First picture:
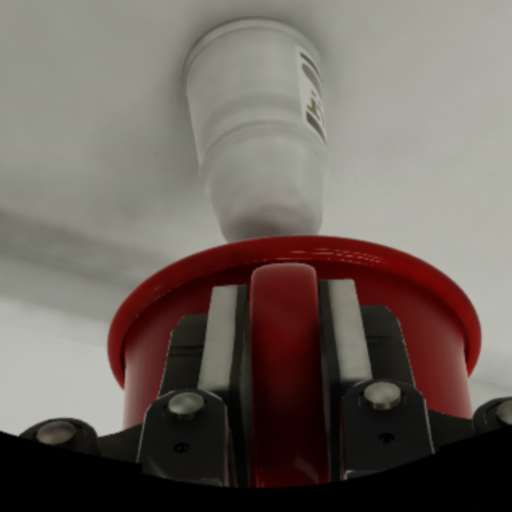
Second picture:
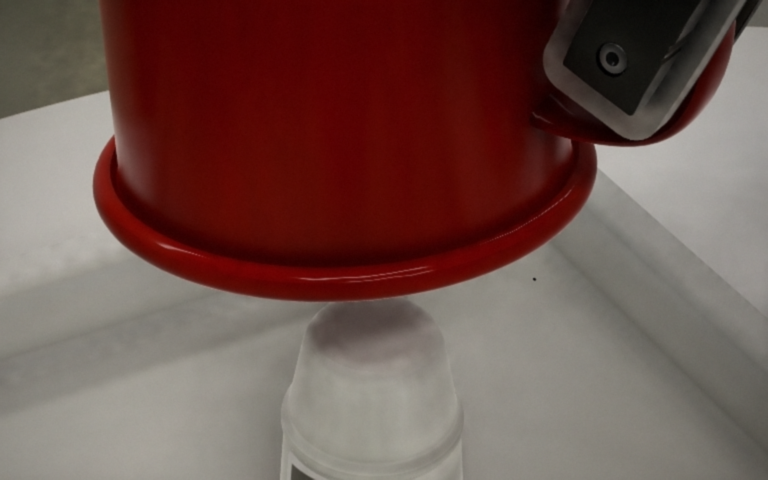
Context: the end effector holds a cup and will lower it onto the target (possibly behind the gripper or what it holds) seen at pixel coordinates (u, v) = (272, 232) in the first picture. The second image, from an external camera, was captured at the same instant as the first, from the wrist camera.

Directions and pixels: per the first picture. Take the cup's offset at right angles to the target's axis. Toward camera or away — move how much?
6.0 mm toward the camera.
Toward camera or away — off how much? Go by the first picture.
6.0 mm away from the camera.
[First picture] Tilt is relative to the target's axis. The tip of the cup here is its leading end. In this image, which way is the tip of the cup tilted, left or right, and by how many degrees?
Right, 4 degrees
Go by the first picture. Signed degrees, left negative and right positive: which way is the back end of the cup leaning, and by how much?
-4°
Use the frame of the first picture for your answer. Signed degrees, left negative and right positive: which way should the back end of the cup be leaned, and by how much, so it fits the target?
+4°
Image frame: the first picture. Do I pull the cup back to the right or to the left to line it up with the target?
left
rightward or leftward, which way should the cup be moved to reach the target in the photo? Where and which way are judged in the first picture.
leftward
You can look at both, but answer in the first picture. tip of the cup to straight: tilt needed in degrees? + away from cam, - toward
+6°
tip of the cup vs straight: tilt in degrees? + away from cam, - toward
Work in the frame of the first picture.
-6°
